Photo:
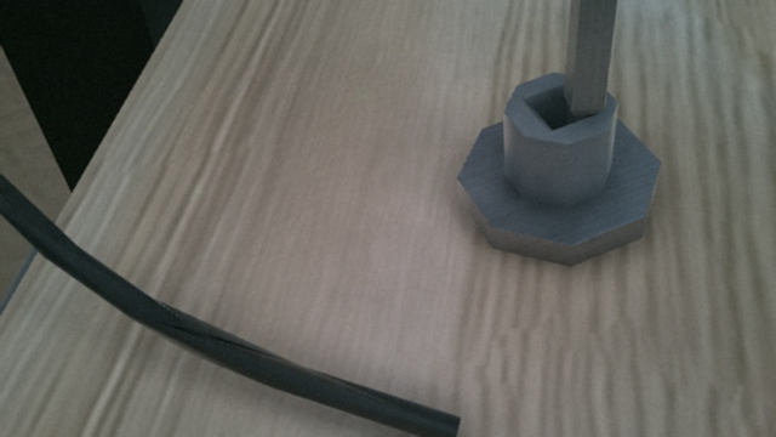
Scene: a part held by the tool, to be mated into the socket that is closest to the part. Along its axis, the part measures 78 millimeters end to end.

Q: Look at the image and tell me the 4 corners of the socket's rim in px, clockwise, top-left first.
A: (524, 100), (570, 83), (597, 112), (550, 129)
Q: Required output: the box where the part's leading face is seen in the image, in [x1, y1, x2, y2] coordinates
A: [563, 98, 603, 118]
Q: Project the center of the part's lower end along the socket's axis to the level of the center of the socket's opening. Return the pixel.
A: (582, 111)
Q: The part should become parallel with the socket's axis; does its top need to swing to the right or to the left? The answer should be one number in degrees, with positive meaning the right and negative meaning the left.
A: -1
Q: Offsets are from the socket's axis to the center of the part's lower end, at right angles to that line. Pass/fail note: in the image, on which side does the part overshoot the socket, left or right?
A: Right
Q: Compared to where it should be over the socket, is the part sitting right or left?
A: right
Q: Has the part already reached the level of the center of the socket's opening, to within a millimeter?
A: Yes
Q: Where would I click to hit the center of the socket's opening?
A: (560, 106)
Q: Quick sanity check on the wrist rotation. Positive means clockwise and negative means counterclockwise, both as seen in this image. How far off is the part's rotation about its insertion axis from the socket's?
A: 17°
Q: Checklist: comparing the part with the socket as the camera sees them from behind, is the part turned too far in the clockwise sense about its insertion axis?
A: Yes
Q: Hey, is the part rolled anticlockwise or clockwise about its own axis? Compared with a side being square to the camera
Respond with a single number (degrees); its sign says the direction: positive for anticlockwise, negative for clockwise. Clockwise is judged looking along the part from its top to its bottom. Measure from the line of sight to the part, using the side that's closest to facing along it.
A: 17
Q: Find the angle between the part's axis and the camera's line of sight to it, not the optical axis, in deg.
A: 57°
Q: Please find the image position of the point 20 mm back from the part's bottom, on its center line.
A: (591, 26)
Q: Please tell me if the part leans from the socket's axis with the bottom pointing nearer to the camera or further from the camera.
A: Nearer
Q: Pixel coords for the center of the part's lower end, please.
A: (583, 108)
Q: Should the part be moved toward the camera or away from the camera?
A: away from the camera
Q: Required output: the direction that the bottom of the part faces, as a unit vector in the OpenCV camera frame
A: [0.07, 0.76, 0.64]
